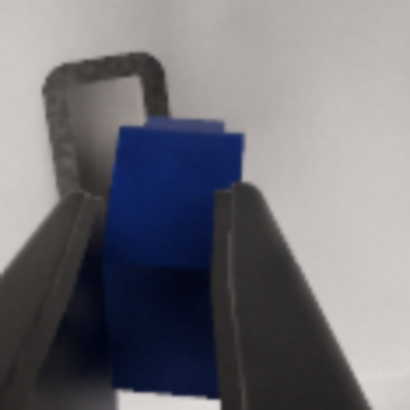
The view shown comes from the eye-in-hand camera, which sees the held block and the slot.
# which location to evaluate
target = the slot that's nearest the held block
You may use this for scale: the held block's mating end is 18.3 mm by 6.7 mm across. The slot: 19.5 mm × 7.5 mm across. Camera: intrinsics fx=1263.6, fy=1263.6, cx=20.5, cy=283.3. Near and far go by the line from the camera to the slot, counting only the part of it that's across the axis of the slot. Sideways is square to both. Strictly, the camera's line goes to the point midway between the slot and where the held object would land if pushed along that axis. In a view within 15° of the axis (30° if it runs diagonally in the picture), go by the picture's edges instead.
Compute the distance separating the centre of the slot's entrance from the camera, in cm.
12.4 cm
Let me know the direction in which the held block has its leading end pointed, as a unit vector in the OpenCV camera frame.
[0.16, -0.35, 0.92]
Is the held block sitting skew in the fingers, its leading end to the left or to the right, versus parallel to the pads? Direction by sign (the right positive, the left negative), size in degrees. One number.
0
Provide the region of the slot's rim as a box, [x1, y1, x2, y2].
[64, 73, 166, 277]
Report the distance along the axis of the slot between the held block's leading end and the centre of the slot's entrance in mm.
12 mm
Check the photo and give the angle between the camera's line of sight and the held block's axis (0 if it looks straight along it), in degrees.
18 degrees
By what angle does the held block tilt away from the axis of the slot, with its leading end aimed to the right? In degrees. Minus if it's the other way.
10
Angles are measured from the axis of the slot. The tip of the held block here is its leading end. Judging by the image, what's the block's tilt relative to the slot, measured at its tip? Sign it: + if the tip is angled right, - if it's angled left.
10°
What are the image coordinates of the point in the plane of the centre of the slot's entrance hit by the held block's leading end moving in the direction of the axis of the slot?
(160, 184)
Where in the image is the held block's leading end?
(178, 219)
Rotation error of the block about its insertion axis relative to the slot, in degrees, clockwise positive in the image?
+11
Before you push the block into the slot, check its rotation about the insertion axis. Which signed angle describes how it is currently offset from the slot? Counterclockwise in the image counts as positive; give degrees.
-11°
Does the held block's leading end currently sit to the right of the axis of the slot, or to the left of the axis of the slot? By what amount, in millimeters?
Right, 4 mm
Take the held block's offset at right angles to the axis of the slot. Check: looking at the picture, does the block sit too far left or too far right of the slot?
Too far right
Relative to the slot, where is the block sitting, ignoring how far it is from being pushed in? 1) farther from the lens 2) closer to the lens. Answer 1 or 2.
1
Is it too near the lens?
No
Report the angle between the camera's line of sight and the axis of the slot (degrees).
15 degrees
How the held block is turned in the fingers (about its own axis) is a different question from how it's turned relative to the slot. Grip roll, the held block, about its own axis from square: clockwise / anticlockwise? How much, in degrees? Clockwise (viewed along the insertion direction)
Clockwise, 7 degrees
